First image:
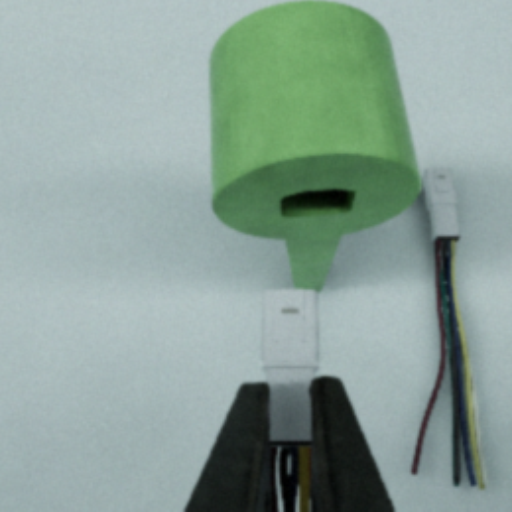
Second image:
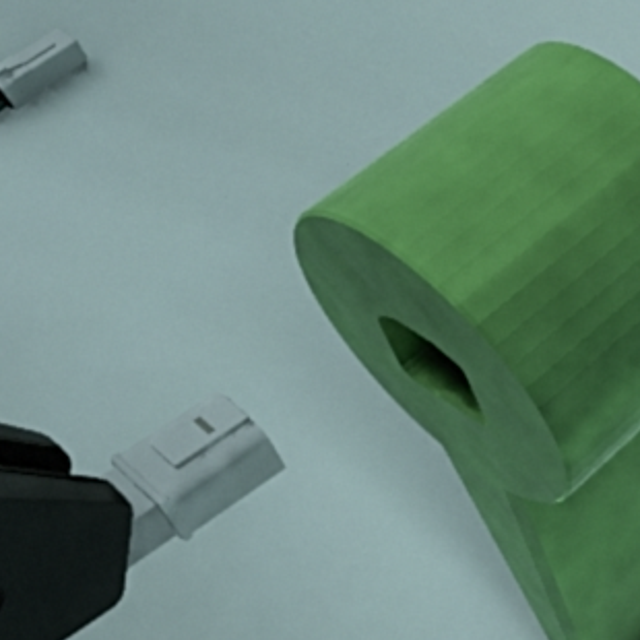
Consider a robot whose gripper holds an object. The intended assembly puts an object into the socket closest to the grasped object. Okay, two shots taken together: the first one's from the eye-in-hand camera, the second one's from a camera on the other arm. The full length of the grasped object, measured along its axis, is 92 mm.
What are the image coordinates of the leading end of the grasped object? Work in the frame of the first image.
(290, 293)
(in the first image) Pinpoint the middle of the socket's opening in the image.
(317, 203)
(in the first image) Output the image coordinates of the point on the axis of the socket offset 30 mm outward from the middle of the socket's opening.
(333, 344)
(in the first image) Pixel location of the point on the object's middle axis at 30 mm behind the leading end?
(283, 466)
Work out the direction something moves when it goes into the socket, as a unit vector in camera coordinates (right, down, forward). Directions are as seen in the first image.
[-0.09, -0.88, 0.47]
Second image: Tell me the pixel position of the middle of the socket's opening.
(430, 367)
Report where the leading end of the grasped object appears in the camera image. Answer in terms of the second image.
(252, 426)
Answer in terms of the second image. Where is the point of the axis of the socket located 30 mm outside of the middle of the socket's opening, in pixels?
(237, 526)
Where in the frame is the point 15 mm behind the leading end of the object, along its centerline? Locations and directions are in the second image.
(138, 500)
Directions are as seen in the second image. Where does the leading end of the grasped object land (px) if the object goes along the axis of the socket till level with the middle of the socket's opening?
(381, 324)
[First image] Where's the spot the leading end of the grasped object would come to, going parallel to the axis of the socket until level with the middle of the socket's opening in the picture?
(282, 200)
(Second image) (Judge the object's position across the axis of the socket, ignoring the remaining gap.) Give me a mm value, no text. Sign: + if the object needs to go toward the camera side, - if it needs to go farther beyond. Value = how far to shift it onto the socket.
3
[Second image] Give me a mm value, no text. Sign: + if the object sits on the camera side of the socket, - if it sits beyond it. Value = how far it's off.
-3
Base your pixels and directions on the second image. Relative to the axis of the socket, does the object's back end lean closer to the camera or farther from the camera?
Farther
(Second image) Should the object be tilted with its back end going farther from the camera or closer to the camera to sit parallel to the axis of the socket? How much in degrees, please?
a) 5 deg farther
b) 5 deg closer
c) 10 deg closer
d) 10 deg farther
b
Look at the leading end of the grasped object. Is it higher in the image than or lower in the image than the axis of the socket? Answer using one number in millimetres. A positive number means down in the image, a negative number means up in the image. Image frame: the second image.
-8
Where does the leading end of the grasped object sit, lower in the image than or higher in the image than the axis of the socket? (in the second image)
Higher
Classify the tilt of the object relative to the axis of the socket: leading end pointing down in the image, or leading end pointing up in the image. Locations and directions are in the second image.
Down
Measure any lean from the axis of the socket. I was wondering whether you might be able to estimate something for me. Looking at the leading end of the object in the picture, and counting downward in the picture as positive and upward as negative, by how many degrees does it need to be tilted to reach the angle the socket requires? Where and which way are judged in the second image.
-6°
